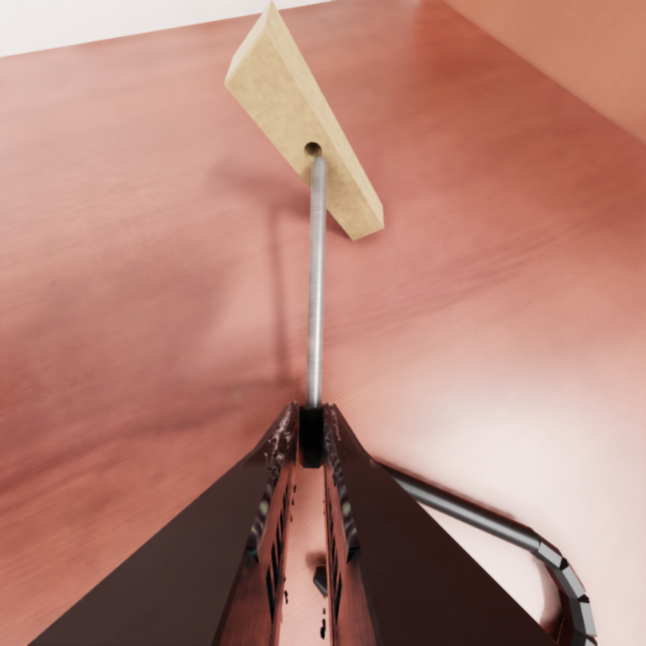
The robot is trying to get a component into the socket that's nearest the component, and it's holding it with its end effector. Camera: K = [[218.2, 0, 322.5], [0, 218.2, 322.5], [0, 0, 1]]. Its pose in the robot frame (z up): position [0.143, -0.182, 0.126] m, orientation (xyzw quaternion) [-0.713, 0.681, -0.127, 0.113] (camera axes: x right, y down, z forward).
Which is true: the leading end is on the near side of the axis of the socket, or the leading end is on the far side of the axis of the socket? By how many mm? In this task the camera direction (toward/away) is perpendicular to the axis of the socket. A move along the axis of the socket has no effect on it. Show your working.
Leading end at (319, 160), socket at (313, 152)
Gap along the axis ≈ 3.0 mm
Pushed straight in, it lands at (320, 156)
Its miss has a component of 3.0 px to the far side
Scale that way ≈ 2.3 px/mm
Offset = 3.0 / 2.3 = 1.3 mm
So: far side, 1.3 mm

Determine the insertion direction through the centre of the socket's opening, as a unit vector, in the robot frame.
[1.00, 0.00, 0.00]

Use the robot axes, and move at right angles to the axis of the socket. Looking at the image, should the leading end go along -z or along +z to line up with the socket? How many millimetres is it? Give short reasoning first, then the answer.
Move right ≈ -3.3 mm, along [0.00, -1.00, -0.08]
Move to the far side ≈ -1.3 mm, along [0.00, 0.08, -1.00]
z: -3.3 × -0.08 + -1.3 × -1.0 = 1.6 mm
So: +z, 1.6 mm

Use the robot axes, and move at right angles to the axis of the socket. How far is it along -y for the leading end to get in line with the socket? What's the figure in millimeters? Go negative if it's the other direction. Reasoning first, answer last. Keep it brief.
Move right ≈ -3.3 mm, along [0.00, -1.00, -0.08]
Move to the far side ≈ -1.3 mm, along [0.00, 0.08, -1.00]
y: -3.3 × -1.0 + -1.3 × 0.08 = 3.2 mm
So: -3.2

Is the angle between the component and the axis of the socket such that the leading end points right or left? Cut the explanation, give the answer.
left

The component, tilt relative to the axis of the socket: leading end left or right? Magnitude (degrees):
left, 3 degrees

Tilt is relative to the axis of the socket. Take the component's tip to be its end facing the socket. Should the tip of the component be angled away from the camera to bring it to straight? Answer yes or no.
yes

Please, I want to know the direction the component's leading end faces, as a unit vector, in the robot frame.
[0.96, 0.02, 0.28]

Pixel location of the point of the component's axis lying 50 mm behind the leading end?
(316, 267)

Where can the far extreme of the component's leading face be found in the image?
(319, 165)

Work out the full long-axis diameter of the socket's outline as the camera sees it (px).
20 px

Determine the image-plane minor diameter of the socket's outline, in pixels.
18 px

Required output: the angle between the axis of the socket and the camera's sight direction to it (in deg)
33 degrees

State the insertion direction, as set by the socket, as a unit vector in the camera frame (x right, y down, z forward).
[0.04, -0.94, 0.33]

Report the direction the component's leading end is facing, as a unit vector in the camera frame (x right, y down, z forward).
[0.02, -1.00, 0.06]

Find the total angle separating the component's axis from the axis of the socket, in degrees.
16 degrees
